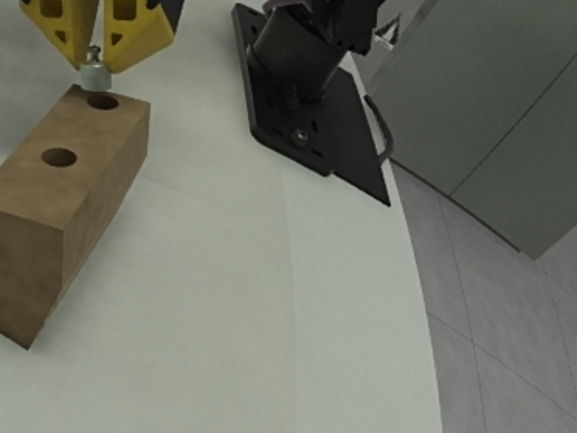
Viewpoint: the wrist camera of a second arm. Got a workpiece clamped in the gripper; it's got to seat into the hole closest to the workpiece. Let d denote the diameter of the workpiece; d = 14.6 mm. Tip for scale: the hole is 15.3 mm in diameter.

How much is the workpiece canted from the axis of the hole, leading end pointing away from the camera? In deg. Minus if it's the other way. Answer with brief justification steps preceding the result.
Leading end at (96, 88)
20 mm back along its center line: (94, 48)
If it were straight, that would be at (96, 51)
The difference has a component of 4.0 px further from the camera
At about 0.85 px/mm, that's 4.0 / 0.85 = 4.7 mm
Its rear end leans asin(4.7 / 20) = 14° that way, so its leading end points nearer to the camera
=> -14

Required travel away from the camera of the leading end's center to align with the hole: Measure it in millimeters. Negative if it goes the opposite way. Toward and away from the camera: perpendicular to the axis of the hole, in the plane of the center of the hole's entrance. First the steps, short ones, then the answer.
Leading end at (96, 88), hole at (102, 102)
Gap along the axis ≈ 5.7 mm
Pushed straight in, it lands at (96, 98)
Its miss has a component of 3.2 px further from the camera
Scale that way ≈ 0.96 px/mm
Offset = 3.2 / 0.96 = 3.3 mm
=> -3.3

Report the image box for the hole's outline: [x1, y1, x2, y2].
[86, 95, 118, 110]

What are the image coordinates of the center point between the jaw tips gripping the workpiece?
(92, 68)
